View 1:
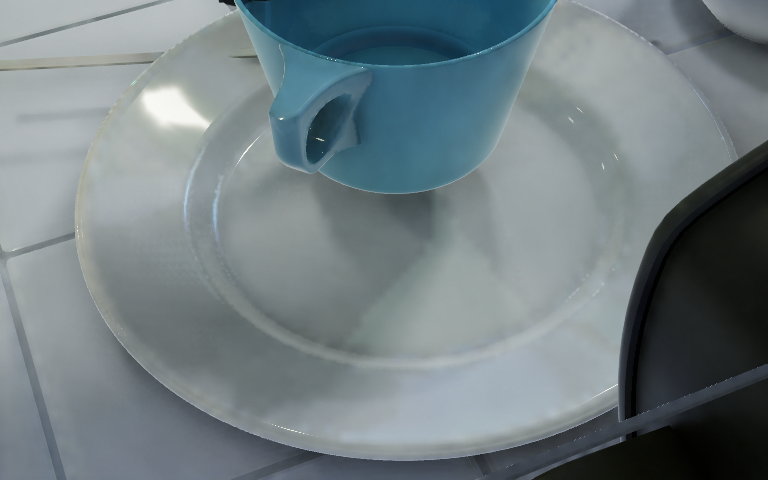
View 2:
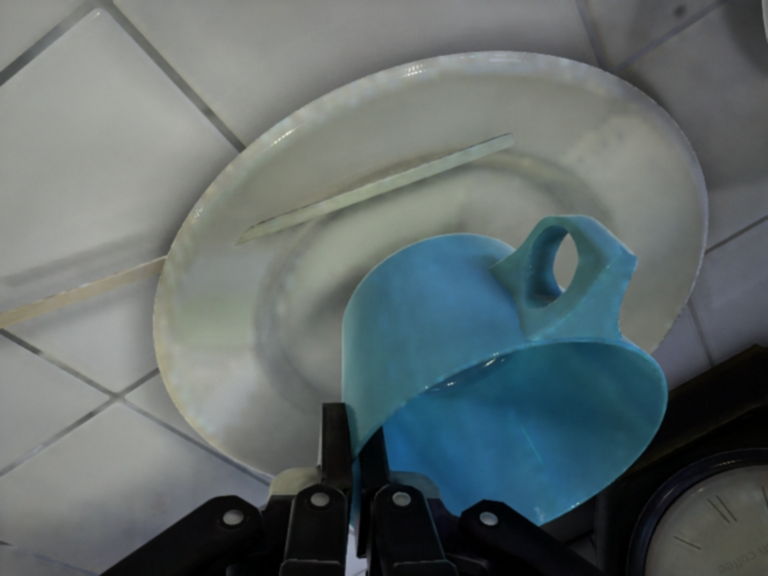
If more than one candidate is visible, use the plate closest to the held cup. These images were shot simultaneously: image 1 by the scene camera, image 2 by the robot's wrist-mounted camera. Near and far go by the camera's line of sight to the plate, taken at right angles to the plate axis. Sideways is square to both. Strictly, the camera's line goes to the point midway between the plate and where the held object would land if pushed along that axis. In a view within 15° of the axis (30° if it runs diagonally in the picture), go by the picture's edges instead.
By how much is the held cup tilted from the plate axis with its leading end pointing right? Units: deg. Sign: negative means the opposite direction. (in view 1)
-1
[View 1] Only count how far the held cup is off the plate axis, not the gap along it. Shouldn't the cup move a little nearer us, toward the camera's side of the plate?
Yes
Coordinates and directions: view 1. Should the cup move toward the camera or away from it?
toward
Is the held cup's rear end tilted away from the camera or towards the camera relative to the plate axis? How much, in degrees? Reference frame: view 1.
Towards, 1 deg
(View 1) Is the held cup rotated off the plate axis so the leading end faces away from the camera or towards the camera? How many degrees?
Away, 1 deg
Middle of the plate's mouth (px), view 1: (407, 168)
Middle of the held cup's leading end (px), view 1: (395, 119)
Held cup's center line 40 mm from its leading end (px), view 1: (395, 23)
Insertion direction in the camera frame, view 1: [0.03, 0.67, 0.75]
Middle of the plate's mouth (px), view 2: (448, 333)
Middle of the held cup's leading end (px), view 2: (437, 310)
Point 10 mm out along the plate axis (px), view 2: (456, 351)
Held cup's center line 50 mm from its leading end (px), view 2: (489, 421)
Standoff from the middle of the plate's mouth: 0.005 m
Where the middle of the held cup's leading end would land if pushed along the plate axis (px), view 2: (434, 301)
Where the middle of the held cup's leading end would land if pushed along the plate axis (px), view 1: (395, 130)
